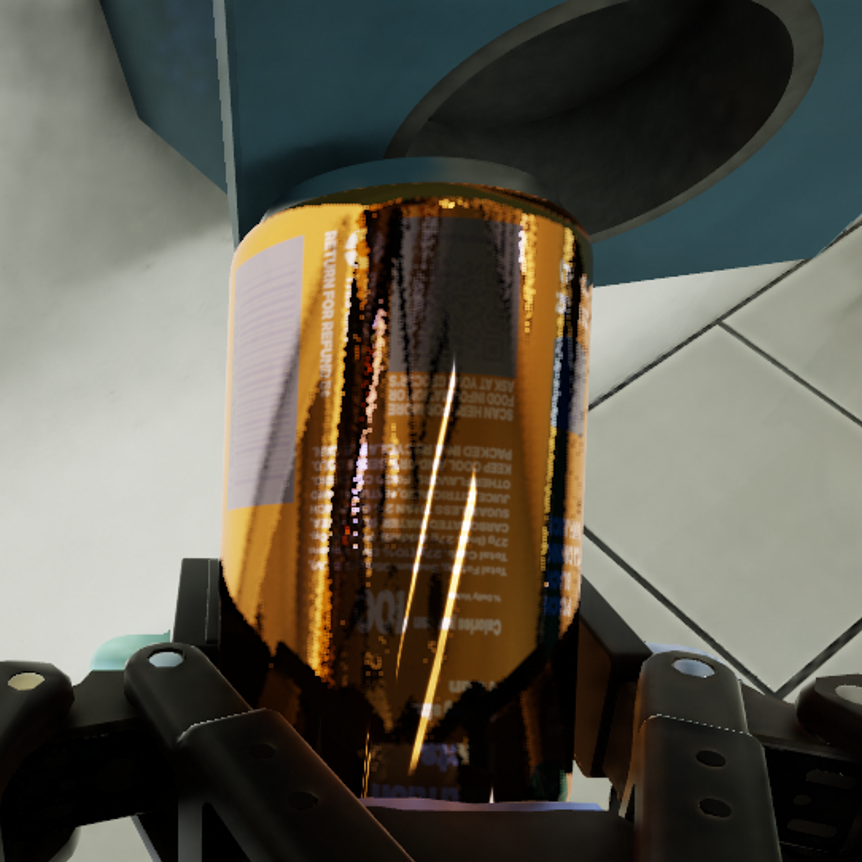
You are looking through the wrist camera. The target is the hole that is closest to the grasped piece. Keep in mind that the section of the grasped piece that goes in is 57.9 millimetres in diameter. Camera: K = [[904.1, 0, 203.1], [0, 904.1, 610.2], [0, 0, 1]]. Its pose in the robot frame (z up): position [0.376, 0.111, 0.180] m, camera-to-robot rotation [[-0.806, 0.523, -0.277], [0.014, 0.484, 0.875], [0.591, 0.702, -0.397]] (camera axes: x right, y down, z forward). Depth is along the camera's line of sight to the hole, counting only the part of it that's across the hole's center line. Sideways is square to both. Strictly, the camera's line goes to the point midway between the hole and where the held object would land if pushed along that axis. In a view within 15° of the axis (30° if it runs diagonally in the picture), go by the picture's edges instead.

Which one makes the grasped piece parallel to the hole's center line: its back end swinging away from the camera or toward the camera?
toward
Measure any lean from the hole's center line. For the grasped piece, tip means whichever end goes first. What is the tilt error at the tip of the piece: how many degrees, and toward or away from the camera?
7° toward the camera
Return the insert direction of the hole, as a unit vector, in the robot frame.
[-0.47, -0.32, -0.82]
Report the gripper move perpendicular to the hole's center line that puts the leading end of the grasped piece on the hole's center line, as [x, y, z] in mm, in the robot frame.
[-23.8, -5.6, 16.0]
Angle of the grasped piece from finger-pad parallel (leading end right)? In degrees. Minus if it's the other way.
+1
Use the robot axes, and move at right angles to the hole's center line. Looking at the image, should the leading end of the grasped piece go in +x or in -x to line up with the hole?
-x
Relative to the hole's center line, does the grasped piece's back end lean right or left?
left
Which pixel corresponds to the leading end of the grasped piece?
(405, 225)
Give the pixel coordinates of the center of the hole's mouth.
(581, 146)
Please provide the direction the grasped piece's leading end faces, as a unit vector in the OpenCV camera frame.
[0.03, -1.00, -0.01]
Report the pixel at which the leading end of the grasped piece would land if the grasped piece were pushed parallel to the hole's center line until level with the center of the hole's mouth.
(399, 184)
